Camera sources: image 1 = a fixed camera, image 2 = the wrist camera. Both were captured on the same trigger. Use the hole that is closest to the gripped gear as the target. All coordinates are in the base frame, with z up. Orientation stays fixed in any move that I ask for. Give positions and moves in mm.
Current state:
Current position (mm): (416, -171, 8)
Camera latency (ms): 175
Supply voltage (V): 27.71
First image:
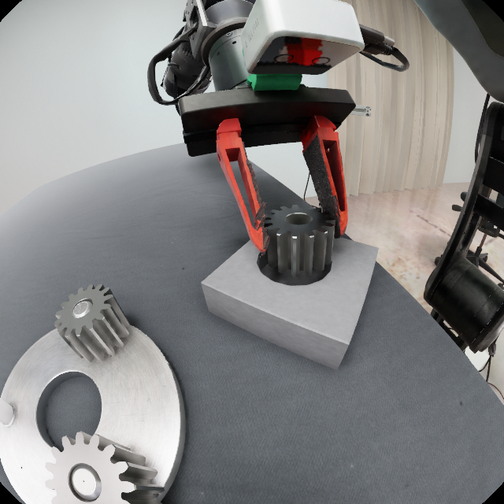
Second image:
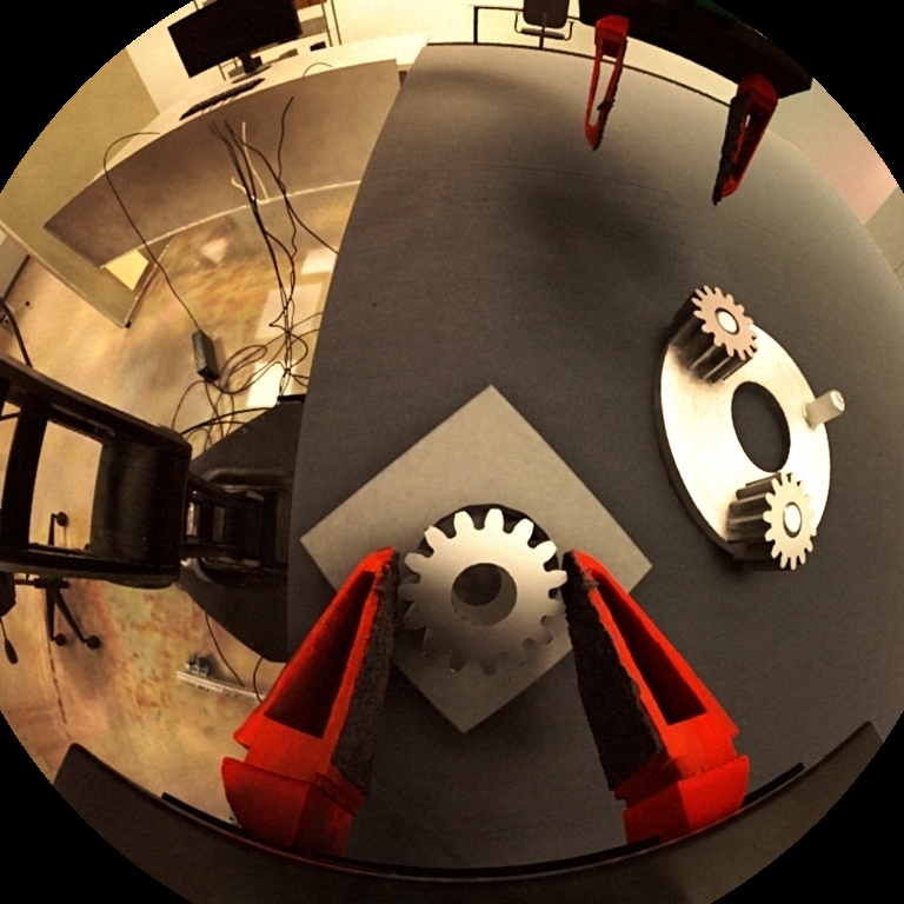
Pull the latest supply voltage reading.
27.71 V

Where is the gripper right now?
(416, -171, 8)
